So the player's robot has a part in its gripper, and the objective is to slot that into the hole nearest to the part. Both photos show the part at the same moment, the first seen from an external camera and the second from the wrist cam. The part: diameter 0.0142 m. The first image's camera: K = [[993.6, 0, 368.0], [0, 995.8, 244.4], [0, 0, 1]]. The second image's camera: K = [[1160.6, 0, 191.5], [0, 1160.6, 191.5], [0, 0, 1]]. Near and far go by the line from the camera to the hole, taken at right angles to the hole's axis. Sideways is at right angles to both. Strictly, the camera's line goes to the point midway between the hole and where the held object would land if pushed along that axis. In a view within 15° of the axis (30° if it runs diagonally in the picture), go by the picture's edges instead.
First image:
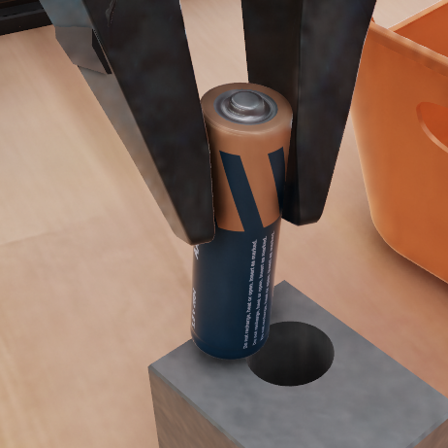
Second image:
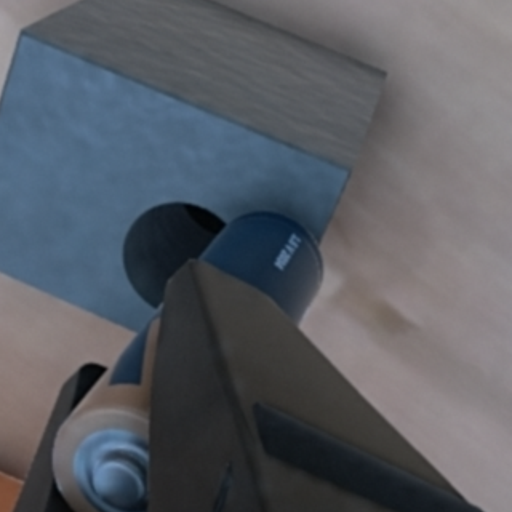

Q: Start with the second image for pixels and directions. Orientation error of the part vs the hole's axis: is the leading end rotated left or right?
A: right
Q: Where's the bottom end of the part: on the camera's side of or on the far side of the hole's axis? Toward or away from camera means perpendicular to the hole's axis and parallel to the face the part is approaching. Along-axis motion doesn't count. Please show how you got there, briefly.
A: The second image: leading end at [269, 262], hole at [182, 261]
The first image: leading end at [229, 332], hole at [290, 352]
Let g be the gap along the axis, d the offset away from the second image's camera, and s the offset to the right in the second image
s ≈ 9.7 mm
In the second image it looks -5.9 mm out along the axis: 0.44 g + 0.9 d - 0.07 s = -5.9
In the first image it looks 3.8 mm out along the axis: 0.69 g + 0.43 d + 0.59 s = 3.8
Solving: g = 1.2 mm, d = -6.4 mm
Answer: camera's side
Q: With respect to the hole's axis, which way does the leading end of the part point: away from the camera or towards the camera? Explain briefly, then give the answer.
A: If it were straight, the part would be seen about 24° from end-on
It's seen about 28° from end-on
Its rear end leans 28 - 24 = 4° away from the camera, so its leading end points towards the camera
Answer: towards
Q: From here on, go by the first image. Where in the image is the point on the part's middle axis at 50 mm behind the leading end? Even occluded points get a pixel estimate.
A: [246, 100]
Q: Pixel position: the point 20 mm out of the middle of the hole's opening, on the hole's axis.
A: [289, 270]
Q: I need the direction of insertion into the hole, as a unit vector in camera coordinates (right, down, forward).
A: [-0.05, 0.76, 0.65]
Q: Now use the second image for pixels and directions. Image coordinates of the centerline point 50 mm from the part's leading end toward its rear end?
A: [119, 484]
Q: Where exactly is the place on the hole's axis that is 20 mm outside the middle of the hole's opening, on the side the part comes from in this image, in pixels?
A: [139, 326]
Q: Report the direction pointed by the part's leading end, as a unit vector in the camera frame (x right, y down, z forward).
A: [0.32, -0.33, 0.89]
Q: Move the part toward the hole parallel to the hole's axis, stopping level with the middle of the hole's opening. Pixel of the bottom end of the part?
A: [271, 258]
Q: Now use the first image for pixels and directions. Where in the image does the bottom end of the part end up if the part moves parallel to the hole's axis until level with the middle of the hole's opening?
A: [229, 337]
